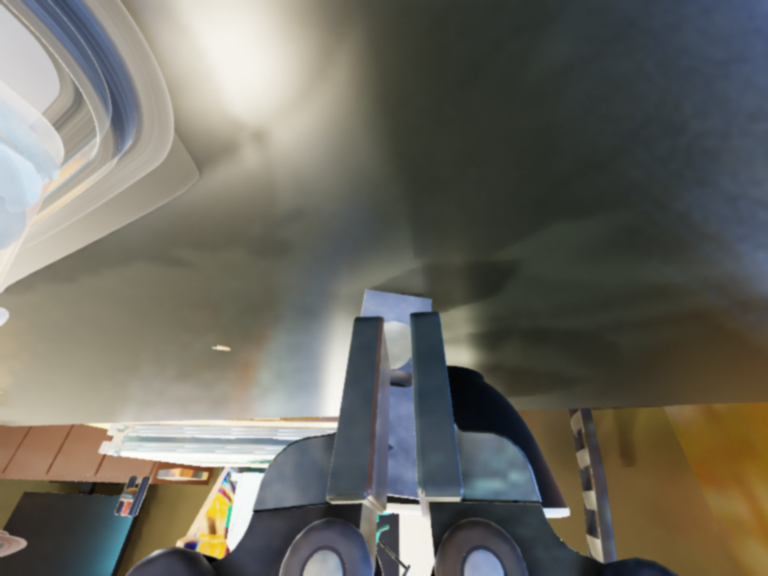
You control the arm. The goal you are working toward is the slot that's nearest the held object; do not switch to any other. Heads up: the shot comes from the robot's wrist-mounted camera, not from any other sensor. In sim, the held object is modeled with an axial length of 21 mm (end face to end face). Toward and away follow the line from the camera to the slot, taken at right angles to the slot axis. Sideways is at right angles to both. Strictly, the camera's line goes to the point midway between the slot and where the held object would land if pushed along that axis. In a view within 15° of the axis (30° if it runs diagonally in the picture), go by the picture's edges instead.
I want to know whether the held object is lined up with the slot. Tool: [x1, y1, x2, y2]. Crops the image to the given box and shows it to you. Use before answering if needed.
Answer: [330, 310, 430, 410]
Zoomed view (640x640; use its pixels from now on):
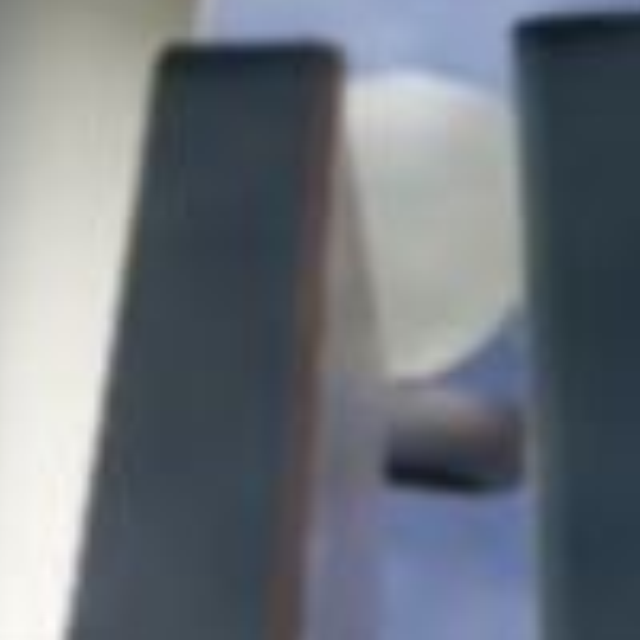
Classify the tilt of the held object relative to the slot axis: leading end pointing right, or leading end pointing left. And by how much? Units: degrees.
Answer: Right, 7°
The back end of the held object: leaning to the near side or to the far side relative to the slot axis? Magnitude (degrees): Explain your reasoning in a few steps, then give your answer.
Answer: If it were straight, the held object would be seen about 20° from end-on
It's seen about 30° from end-on
Its back end leans 30 - 20 = 10° to the far side, so its leading end points to the near side
Answer: Far side, 10°
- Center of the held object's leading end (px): (382, 372)
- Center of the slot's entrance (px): (396, 431)
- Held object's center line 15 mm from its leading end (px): (404, 172)
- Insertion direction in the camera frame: [-0.10, 0.55, 0.83]
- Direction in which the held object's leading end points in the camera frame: [-0.04, 0.70, 0.72]
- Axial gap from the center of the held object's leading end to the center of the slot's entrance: 7.7 mm
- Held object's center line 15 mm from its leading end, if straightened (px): (427, 239)
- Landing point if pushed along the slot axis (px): (363, 426)
